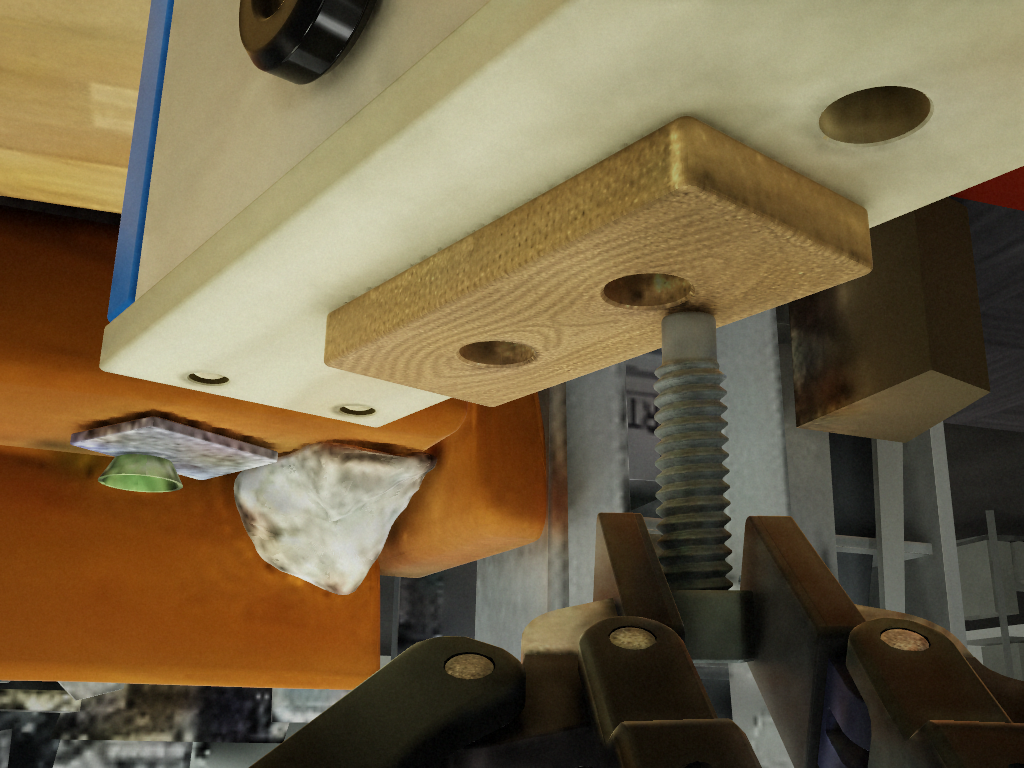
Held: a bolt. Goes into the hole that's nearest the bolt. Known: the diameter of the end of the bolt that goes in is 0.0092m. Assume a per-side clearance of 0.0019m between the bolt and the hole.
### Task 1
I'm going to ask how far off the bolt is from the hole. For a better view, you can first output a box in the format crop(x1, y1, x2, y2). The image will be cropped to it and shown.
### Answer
crop(530, 190, 840, 500)
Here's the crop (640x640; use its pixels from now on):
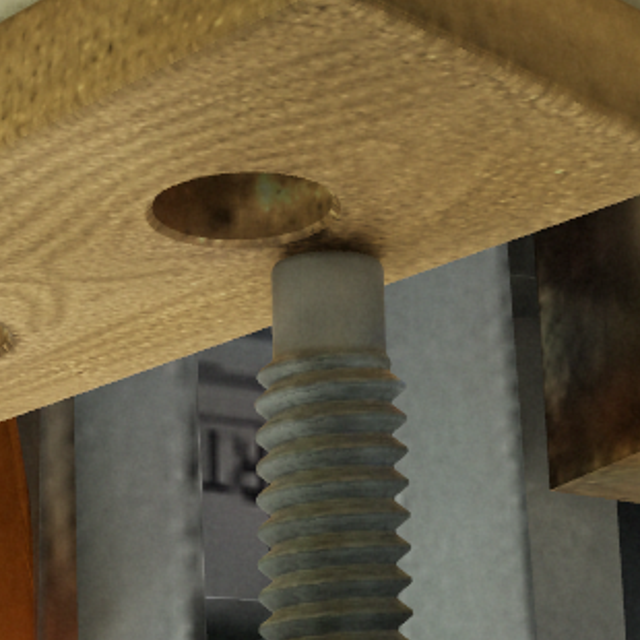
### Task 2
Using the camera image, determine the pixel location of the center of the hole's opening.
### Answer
(242, 211)
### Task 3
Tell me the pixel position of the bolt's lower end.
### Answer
(326, 262)
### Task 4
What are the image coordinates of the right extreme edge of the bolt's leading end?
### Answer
(383, 260)
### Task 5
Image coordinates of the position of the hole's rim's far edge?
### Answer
(245, 245)
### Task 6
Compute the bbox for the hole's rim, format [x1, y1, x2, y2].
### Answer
[151, 174, 334, 245]
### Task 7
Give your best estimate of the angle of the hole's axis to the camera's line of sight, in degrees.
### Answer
66.9
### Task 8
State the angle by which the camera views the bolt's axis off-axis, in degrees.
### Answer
75.7
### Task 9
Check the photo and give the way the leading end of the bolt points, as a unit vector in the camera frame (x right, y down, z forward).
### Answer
[0.01, -0.98, 0.19]
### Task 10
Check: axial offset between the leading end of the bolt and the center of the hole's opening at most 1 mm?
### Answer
Yes
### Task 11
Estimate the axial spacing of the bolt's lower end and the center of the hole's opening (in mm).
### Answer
0.7
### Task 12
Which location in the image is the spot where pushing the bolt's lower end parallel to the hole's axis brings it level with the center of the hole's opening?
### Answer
(326, 253)
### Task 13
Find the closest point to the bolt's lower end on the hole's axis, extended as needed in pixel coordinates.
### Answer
(242, 220)
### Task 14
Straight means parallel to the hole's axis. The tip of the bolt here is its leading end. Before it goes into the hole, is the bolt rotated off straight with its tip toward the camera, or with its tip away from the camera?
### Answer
It's rotated with its tip toward the camera.
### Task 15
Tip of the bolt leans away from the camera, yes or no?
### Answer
No
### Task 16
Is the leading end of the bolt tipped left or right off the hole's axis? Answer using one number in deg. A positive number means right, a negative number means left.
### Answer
0.8
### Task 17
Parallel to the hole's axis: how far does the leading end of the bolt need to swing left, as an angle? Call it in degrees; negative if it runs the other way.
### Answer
0.8
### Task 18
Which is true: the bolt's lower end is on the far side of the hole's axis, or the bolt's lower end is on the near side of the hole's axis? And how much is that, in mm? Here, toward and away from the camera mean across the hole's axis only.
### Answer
8.9 mm to the far side
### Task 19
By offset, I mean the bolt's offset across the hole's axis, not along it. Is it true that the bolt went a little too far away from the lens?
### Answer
Yes
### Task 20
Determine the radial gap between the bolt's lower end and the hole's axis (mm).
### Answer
10.8
